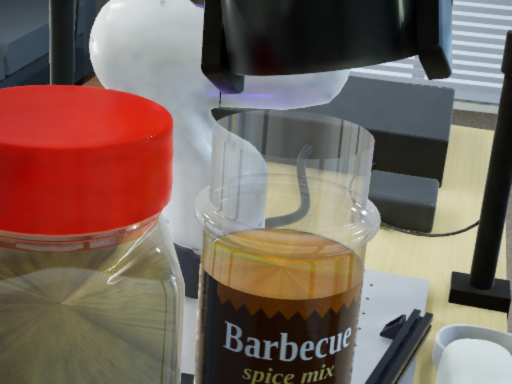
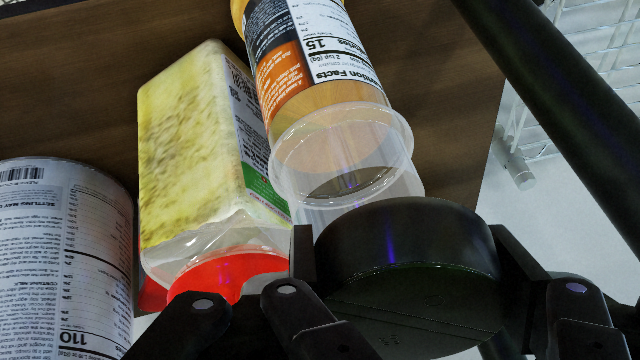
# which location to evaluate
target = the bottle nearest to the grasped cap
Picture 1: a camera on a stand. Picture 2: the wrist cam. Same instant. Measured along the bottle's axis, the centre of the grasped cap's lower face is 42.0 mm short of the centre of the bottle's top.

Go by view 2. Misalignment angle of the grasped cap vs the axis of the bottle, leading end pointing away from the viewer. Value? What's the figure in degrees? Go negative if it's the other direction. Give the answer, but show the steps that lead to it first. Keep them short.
If it were straight, the grasped cap would be seen about 62° from end-on
It's seen about 56° from end-on
Its back end leans 62 - 56 = 6° toward the viewer, so its leading end points away from the viewer
Final answer: 6

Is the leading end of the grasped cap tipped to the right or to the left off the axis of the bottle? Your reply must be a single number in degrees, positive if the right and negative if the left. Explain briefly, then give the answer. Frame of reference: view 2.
Leading end at [401, 254]
20 mm back along its center line: [409, 313]
If it were straight, that would be at [424, 313]
The difference has a component of 13.5 px to the left
At about 3.55 px/mm, that's 13.5 / 3.55 = 3.8 mm
Its back end leans asin(3.8 / 20) = 11° that way, so its leading end points to the right
Final answer: 11

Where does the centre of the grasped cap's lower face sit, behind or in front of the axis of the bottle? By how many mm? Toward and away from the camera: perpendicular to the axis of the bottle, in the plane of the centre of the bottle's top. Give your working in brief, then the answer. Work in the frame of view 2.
View 2: leading end at [401, 254], bottle at [344, 167]
View 1: leading end at [327, 59], bottle at [288, 201]
Let g be the gap along the axis, d the offset away from view 2's camera, and s the offset to the right in view 2
s ≈ 7.5 mm
In view 2 it looks 31.1 mm out along the axis: 0.78 g + 0.63 d - 0.02 s = 31.1
In view 1 it looks 40.1 mm out along the axis: 0.93 g - 0.36 d + 0.02 s = 40.1
Solving: g = 42.0 mm, d = -2.4 mm
Final answer: 2.4 mm in front

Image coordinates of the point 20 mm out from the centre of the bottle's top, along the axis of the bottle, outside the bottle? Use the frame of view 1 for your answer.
[294, 135]

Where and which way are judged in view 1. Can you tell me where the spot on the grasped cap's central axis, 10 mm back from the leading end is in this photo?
[323, 22]

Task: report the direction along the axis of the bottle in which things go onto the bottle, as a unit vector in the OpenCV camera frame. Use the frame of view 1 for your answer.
[-0.07, 0.93, 0.36]

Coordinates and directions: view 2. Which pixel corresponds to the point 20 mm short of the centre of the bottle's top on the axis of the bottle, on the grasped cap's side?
[359, 210]

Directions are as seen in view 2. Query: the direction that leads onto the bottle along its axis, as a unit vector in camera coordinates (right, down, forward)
[-0.23, -0.75, 0.62]

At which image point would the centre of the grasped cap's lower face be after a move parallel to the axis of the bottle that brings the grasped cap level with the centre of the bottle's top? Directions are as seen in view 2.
[362, 156]

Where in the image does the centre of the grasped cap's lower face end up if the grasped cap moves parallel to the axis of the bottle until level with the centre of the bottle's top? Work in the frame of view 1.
[313, 200]
